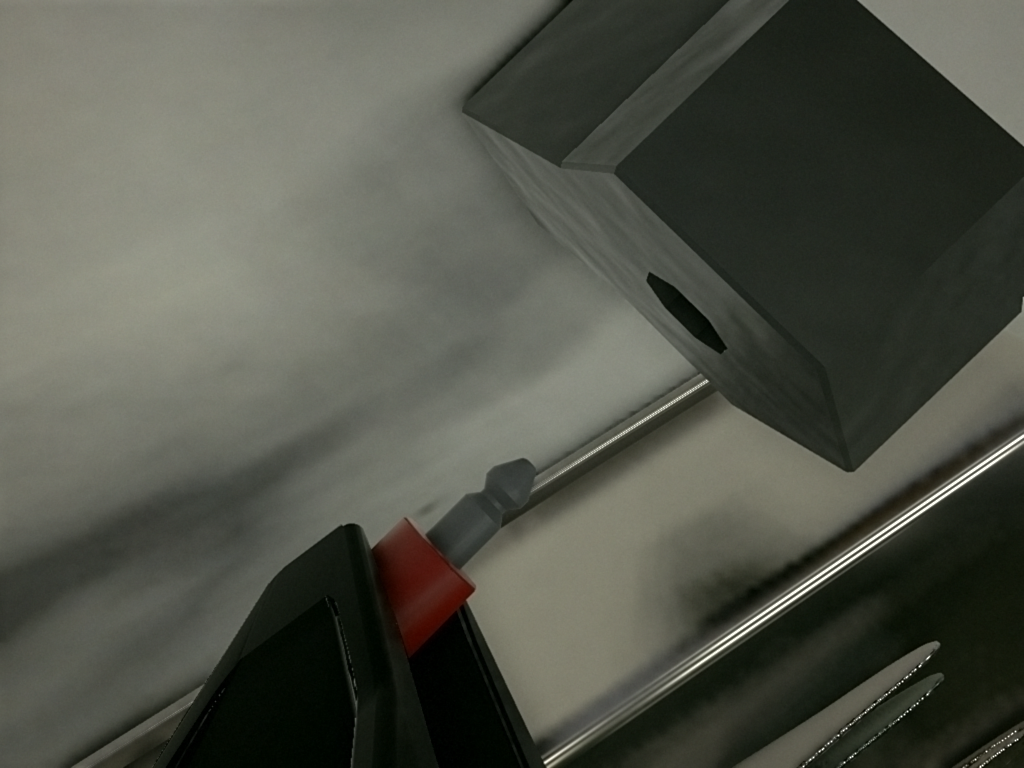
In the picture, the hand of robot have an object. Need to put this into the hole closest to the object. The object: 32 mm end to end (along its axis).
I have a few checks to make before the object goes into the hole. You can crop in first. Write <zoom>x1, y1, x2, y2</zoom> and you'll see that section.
<zoom>250, 170, 840, 760</zoom>
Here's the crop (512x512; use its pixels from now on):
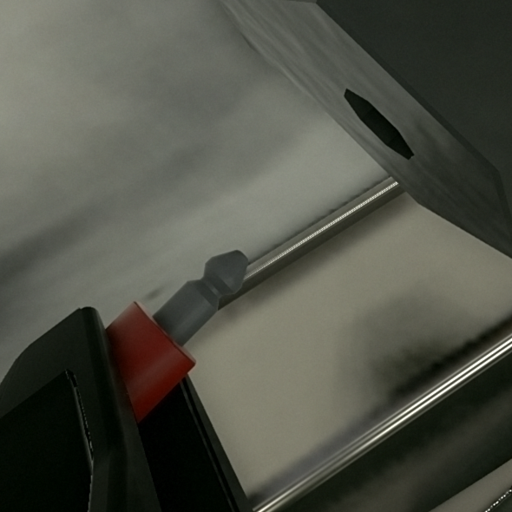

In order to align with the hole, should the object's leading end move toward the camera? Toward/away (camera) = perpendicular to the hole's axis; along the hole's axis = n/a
yes

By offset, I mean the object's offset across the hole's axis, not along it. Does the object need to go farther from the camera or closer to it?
Closer to the camera, by 4 mm.

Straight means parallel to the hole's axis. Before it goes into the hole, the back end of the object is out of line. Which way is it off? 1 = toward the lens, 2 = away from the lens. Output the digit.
1

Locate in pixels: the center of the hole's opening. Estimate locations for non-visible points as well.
x=377, y=124

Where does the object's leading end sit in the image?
x=243, y=254

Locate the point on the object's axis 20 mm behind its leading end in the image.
x=141, y=357

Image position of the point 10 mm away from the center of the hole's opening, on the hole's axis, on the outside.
x=324, y=175

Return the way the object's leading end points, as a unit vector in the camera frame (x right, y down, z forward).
[0.71, -0.69, 0.14]

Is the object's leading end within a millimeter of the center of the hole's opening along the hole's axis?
no

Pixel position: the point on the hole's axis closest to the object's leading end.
x=242, y=254

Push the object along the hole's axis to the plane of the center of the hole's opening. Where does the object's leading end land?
x=374, y=129
